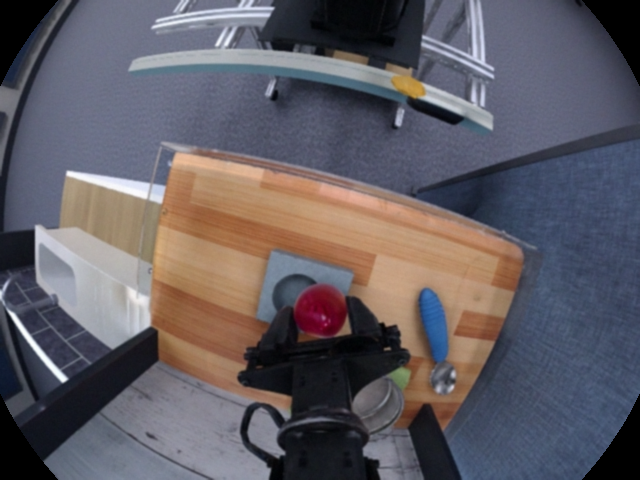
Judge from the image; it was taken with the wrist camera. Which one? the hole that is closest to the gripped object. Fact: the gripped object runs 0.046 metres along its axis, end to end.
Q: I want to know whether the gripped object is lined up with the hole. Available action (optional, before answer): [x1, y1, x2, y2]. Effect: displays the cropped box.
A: [240, 200, 400, 360]
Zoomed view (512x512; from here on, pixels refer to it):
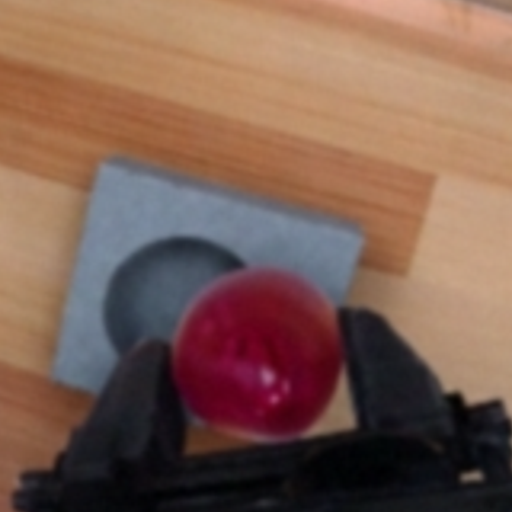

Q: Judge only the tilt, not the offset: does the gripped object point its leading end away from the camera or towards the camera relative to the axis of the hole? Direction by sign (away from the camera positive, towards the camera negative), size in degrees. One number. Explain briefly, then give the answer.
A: If it were straight, the gripped object would be seen about 21° from end-on
It's seen about 15° from end-on
Its back end leans 21 - 15 = 6° towards the camera, so its leading end points away from the camera
So: 6

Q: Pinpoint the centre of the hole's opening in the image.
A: [183, 315]

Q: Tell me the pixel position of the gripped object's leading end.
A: [260, 345]

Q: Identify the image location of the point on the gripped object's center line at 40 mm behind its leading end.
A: [254, 395]

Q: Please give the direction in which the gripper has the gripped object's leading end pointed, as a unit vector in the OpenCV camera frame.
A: [0.03, 0.01, 1.00]

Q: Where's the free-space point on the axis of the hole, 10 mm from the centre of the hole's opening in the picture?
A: [177, 328]

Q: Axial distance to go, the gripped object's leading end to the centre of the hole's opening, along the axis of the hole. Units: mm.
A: 5.5 mm

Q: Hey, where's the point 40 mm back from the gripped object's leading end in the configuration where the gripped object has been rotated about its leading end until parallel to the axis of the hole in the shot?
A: [252, 413]

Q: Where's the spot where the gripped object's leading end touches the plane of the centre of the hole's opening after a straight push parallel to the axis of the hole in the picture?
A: [260, 337]
